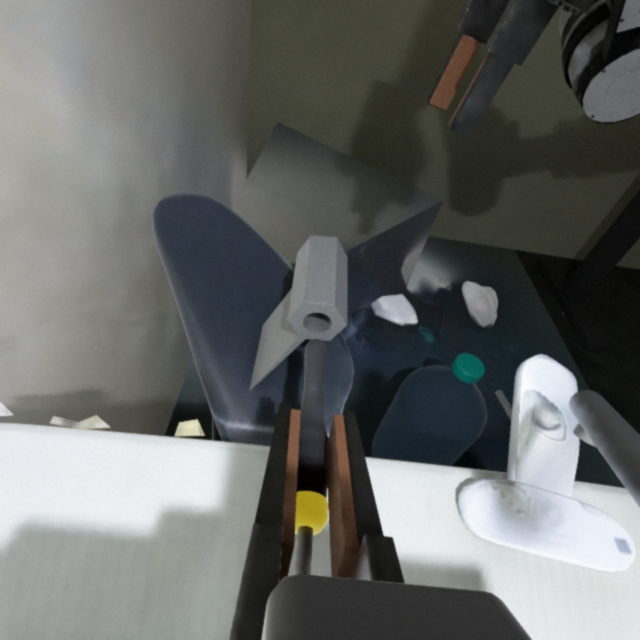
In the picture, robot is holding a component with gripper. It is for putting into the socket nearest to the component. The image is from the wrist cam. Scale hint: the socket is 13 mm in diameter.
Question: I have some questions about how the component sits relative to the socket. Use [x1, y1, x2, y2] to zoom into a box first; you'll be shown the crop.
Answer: [240, 290, 370, 420]
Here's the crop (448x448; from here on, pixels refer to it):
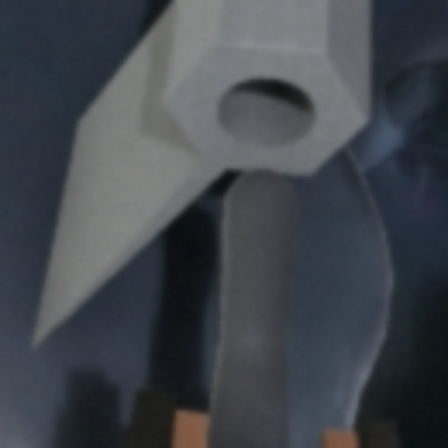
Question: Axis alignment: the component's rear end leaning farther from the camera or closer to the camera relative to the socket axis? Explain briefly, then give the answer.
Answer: Leading end at (263, 183)
30 mm back along its center line: (252, 369)
If it were straight, that would be at (248, 389)
The difference has a component of 18.7 px closer to the camera
At about 5.08 px/mm, that's 18.7 / 5.08 = 3.7 mm
Its rear end leans asin(3.7 / 30) = 7° that way, so its leading end points farther from the camera
Answer: Closer
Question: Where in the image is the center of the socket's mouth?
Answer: (266, 113)
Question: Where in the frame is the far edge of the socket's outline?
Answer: (264, 147)
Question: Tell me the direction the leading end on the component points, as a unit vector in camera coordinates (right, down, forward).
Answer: [0.03, -0.62, 0.78]
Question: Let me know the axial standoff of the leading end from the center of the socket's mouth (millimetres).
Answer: 12.1 mm
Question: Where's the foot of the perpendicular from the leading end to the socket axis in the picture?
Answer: (261, 182)
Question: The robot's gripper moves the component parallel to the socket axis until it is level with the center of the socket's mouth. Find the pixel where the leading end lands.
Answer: (268, 113)
